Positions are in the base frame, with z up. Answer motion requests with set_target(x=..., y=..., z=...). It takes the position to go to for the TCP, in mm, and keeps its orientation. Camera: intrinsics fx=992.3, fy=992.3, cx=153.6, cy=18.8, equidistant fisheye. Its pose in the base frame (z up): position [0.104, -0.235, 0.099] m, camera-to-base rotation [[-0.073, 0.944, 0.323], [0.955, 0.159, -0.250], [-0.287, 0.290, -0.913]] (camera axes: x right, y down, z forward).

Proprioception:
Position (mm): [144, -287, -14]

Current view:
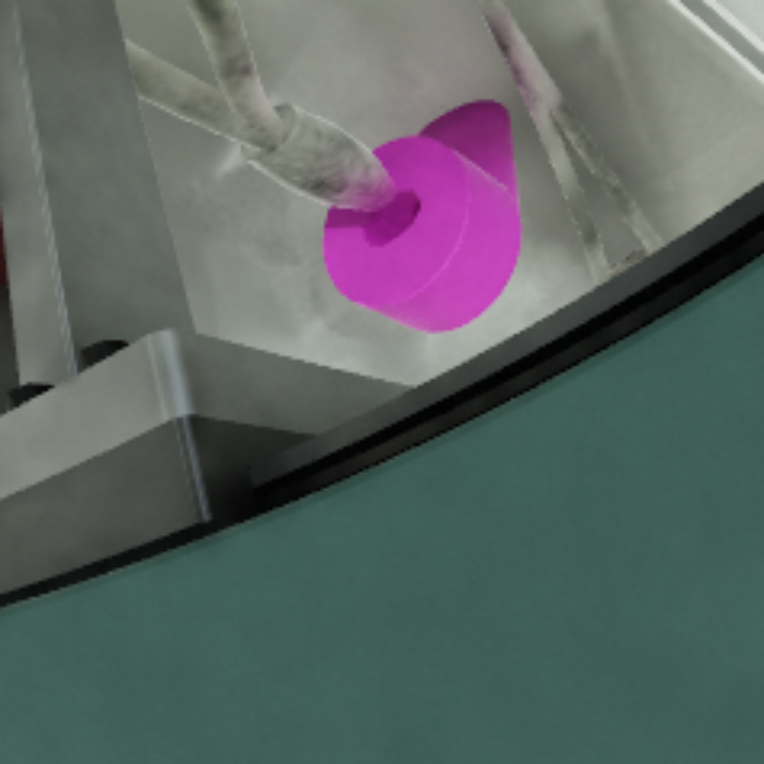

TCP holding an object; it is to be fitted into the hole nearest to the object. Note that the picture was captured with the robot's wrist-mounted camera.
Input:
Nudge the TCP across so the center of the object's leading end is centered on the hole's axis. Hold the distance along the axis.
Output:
set_target(x=147, y=-291, z=-16)

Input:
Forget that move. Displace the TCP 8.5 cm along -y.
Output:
set_target(x=144, y=-372, z=-14)
